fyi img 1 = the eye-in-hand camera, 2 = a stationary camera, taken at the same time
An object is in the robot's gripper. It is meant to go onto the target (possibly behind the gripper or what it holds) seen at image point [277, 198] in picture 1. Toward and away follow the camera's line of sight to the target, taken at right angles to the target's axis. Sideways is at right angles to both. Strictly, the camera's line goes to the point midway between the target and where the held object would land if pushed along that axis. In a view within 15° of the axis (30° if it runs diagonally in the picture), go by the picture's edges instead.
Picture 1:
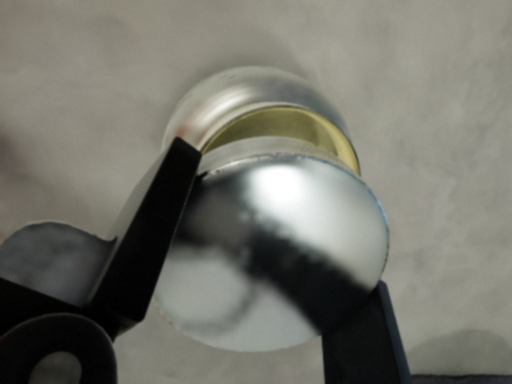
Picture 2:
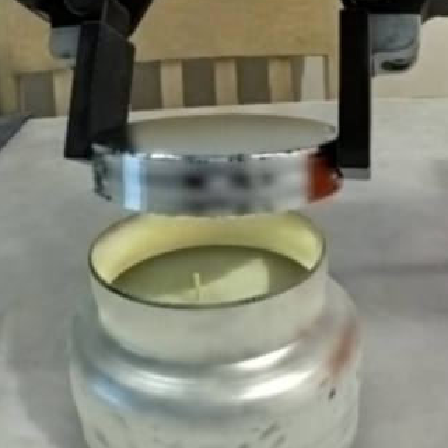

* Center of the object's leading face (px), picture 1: [264, 241]
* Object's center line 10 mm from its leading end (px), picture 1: [270, 264]
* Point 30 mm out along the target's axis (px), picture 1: [311, 247]
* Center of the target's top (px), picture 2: [206, 243]
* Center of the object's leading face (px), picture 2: [218, 180]
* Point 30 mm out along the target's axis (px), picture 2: [199, 124]
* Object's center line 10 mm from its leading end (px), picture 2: [217, 141]
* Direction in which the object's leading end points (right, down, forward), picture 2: [0.02, 0.98, 0.21]
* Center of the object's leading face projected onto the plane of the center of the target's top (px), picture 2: [220, 225]
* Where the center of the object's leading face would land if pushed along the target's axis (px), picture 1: [256, 221]
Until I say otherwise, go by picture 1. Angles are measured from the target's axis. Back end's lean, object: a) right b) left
b
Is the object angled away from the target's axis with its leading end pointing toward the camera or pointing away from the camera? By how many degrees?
Toward, 2°
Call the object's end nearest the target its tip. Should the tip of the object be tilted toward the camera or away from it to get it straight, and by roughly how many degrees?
Away from the camera, 2°
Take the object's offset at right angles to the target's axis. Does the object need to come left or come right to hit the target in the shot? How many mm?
Right, 10 mm
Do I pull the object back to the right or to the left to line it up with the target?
right
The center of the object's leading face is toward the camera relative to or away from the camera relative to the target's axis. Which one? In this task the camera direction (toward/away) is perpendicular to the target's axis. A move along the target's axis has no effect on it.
Away
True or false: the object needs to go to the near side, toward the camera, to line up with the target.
True
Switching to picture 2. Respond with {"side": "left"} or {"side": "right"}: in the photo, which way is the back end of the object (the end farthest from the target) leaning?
{"side": "right"}
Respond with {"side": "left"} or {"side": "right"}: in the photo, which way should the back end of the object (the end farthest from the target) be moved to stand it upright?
{"side": "left"}
